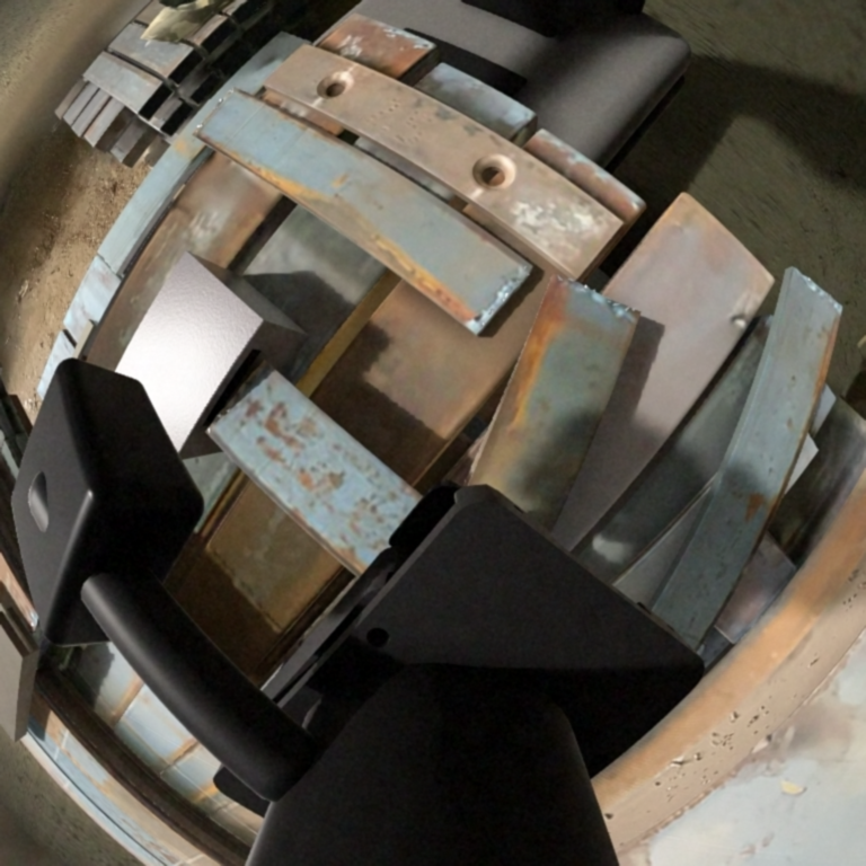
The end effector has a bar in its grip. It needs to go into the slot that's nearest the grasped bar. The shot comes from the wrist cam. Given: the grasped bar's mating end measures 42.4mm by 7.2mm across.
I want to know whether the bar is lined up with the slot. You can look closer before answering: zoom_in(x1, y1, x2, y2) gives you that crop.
zoom_in(150, 260, 480, 590)
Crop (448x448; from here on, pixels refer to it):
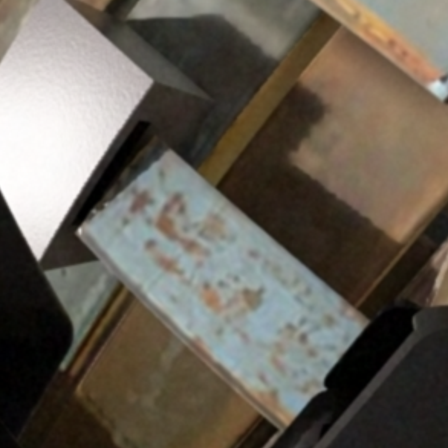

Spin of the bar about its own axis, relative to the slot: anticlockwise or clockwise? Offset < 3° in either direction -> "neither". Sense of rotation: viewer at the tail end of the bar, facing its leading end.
Clockwise

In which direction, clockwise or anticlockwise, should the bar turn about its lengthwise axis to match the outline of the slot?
Anticlockwise

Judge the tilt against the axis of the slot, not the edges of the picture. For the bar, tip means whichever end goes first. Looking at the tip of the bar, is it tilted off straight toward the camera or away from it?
Away

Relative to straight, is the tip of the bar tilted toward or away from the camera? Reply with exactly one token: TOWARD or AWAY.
AWAY
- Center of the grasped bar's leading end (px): (116, 184)
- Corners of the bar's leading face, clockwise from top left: (152, 132), (160, 139), (83, 234), (73, 231)
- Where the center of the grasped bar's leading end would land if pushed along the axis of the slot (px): (111, 179)

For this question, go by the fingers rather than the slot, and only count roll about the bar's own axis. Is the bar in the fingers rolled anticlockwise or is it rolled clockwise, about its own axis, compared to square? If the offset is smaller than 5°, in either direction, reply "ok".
Clockwise

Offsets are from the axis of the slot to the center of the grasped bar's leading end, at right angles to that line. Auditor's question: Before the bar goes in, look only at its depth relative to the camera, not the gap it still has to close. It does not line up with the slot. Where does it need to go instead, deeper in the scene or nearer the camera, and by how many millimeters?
Nearer the camera, 4 mm

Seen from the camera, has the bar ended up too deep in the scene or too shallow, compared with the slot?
Too deep
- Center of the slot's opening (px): (109, 174)
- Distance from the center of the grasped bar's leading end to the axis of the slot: 4 mm
